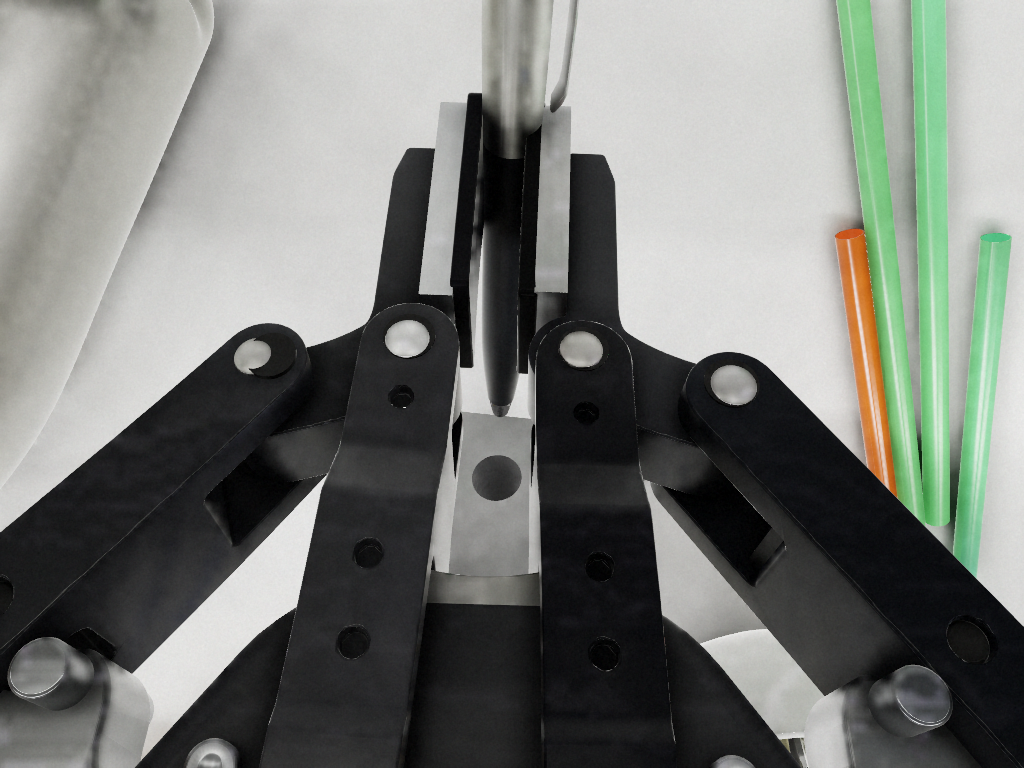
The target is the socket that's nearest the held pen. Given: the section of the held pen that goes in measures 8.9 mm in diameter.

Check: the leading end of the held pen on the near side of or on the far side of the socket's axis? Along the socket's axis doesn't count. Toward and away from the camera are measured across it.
Far side
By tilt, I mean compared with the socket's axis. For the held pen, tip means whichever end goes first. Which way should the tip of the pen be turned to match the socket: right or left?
Right
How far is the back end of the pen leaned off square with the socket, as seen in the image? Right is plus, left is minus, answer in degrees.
7°
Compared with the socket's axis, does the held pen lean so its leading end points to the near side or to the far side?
Near side
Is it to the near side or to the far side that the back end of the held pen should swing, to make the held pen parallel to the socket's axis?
Near side
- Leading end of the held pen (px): (500, 412)
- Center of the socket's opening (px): (496, 477)
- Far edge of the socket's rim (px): (492, 455)
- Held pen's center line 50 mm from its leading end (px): (506, 260)
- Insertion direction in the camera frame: [0.07, 0.51, 0.86]
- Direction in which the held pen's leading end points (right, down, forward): [-0.03, 0.57, 0.82]
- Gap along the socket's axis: 22 mm
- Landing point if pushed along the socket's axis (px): (507, 454)
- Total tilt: 8°
